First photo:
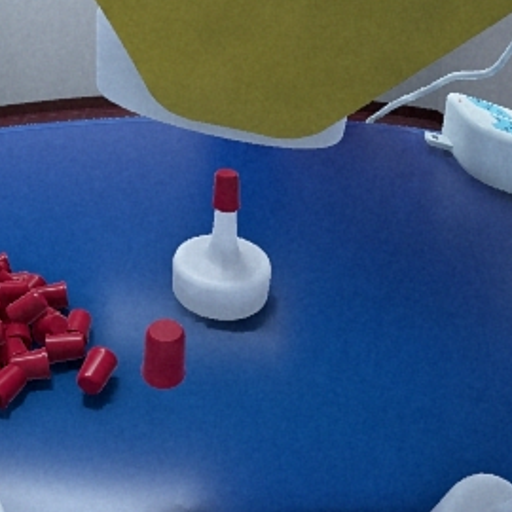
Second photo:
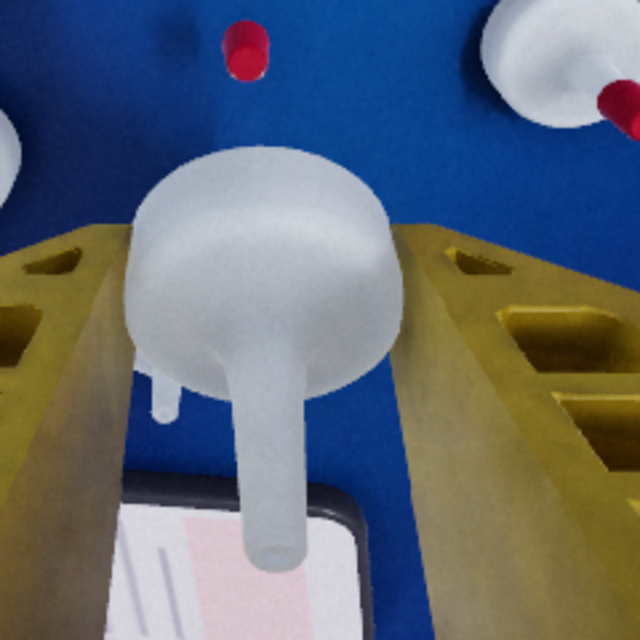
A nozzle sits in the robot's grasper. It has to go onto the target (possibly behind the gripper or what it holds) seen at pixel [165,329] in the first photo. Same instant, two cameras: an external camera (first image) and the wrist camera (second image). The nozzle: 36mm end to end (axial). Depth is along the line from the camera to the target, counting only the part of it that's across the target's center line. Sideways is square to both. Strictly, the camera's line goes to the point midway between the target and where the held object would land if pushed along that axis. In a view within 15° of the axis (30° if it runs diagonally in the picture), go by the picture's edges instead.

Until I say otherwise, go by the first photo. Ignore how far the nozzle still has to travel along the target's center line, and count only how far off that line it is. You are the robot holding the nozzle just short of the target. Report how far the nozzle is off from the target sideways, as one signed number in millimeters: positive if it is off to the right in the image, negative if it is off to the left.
+7.9 mm
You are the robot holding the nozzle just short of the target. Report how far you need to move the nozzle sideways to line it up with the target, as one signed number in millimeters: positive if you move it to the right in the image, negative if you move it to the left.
-7.9 mm
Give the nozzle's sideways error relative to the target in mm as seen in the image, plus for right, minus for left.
+7.9 mm
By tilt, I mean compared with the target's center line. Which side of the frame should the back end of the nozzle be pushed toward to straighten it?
Left
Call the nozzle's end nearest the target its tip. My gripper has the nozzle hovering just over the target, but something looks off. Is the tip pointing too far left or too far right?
Too far left.
